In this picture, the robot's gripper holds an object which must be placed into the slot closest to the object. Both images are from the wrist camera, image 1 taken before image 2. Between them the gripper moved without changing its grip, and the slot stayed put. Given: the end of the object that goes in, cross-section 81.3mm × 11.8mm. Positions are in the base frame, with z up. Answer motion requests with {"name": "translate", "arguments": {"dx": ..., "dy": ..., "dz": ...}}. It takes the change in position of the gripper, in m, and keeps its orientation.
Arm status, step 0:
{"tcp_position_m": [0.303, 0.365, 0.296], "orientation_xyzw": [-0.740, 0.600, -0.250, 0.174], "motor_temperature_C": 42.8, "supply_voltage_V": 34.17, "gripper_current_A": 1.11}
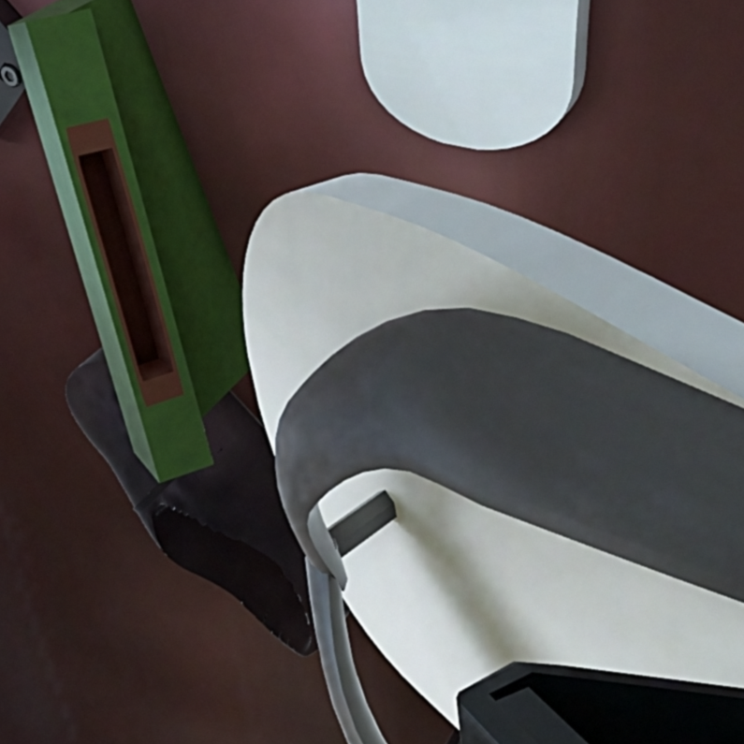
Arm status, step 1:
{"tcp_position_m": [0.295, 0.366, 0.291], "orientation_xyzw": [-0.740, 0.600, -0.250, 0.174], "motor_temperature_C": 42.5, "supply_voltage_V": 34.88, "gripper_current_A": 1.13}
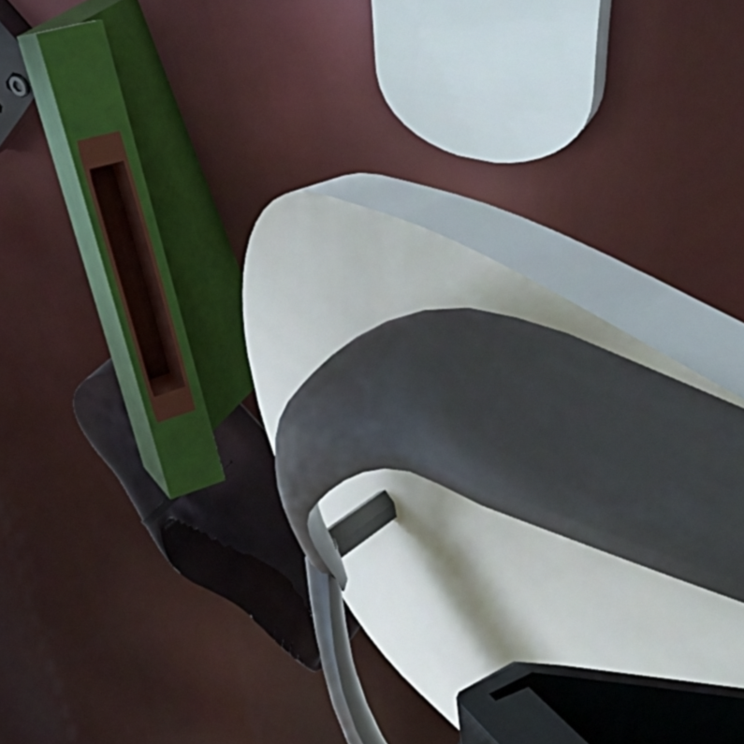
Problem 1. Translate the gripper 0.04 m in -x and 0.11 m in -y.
{"name": "translate", "arguments": {"dx": -0.040, "dy": -0.110, "dz": 0.000}}
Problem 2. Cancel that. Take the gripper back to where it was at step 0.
{"name": "translate", "arguments": {"dx": 0.008, "dy": -0.001, "dz": 0.005}}
